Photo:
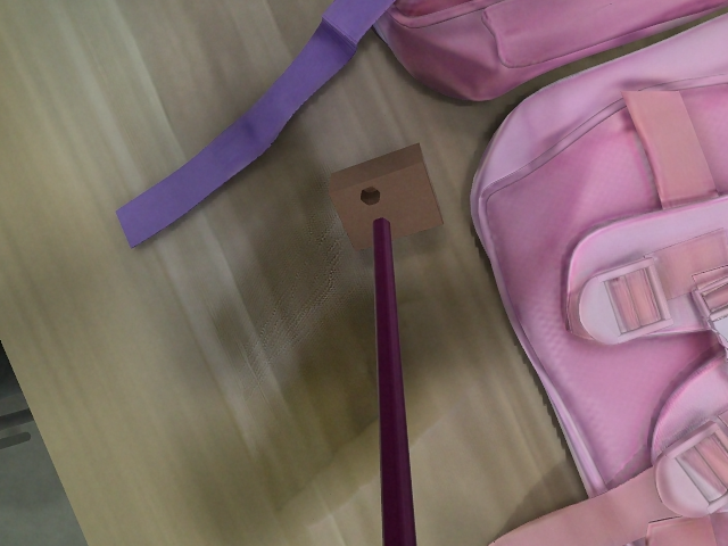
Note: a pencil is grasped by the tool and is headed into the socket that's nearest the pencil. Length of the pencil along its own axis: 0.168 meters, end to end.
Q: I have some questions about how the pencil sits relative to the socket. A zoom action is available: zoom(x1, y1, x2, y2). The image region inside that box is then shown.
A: zoom(310, 140, 460, 290)
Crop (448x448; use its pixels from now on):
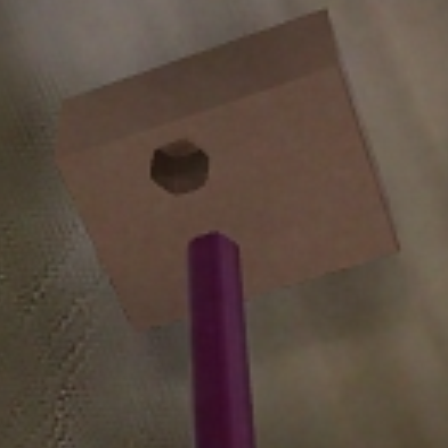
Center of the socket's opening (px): [179, 167]
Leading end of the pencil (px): [211, 252]
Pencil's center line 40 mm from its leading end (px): [222, 437]
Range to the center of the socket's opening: 24.9 cm
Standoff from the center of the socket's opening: 34.2 mm
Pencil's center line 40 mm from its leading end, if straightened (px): [220, 418]
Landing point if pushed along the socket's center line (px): [206, 145]
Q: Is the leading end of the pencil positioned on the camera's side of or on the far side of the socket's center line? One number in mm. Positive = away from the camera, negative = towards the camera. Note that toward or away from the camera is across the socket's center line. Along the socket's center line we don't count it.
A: -3.9
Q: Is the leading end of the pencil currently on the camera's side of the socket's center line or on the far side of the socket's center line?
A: Camera's side
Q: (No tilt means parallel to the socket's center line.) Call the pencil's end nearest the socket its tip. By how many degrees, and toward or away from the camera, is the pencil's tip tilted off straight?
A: 4 degrees, toward the camera.
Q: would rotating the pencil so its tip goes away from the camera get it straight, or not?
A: yes
